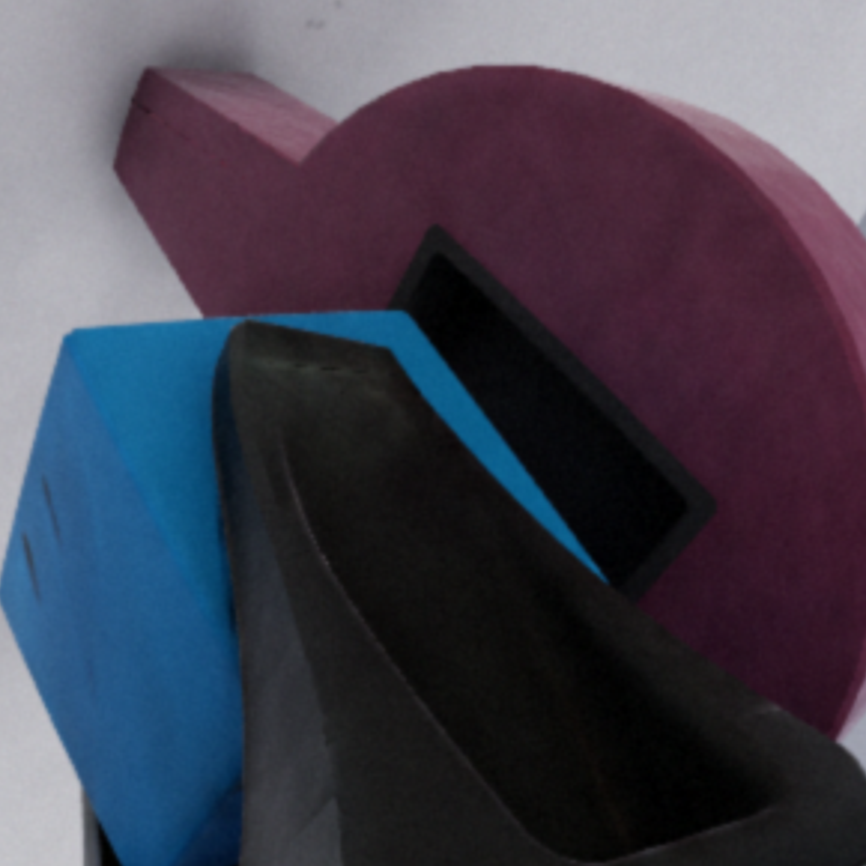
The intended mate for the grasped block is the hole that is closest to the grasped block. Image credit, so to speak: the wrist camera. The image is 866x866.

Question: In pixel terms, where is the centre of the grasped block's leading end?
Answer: [416, 556]

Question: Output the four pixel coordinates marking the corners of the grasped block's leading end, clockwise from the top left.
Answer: [407, 305], [622, 594], [426, 779], [272, 529]

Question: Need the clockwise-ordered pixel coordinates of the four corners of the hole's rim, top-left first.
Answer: [436, 248], [691, 505], [494, 731], [307, 498]

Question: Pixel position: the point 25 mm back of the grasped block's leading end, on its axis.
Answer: [273, 594]

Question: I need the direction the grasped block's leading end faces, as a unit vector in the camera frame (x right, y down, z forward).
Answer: [0.69, -0.21, 0.69]

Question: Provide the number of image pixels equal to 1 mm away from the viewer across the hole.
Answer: 4.9

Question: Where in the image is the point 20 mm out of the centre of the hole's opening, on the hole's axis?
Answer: [370, 531]

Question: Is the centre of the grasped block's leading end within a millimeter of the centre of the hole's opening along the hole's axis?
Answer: No

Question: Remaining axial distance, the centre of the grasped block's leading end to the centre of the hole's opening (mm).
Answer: 11.3 mm

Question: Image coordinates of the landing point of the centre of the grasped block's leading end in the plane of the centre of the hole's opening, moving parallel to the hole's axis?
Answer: [468, 537]

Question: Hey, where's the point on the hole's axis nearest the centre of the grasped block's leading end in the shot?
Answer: [414, 517]

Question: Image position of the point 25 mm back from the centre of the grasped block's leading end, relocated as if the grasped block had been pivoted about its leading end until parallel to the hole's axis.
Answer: [280, 606]

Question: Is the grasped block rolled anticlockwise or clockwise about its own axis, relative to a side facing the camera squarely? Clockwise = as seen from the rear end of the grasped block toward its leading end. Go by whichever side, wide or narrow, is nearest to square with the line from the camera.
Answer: Anticlockwise

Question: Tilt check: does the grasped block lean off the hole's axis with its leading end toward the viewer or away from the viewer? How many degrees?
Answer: 1° toward

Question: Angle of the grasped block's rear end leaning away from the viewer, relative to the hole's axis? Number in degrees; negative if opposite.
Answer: +1

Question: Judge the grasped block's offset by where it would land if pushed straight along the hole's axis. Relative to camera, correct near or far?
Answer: Near

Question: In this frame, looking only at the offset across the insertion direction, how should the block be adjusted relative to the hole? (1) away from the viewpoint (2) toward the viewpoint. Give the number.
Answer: 2

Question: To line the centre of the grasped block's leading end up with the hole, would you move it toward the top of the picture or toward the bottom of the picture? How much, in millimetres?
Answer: 5.3 mm up

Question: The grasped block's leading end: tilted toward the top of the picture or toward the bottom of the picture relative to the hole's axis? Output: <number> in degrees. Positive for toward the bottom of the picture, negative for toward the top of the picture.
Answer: +4

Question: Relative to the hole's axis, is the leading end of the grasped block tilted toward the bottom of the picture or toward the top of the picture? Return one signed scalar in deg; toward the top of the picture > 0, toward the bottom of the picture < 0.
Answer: -4

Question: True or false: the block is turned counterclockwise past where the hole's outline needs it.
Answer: False

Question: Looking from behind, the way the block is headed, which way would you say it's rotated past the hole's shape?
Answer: Clockwise.

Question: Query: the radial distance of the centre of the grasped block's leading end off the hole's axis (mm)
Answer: 5.8
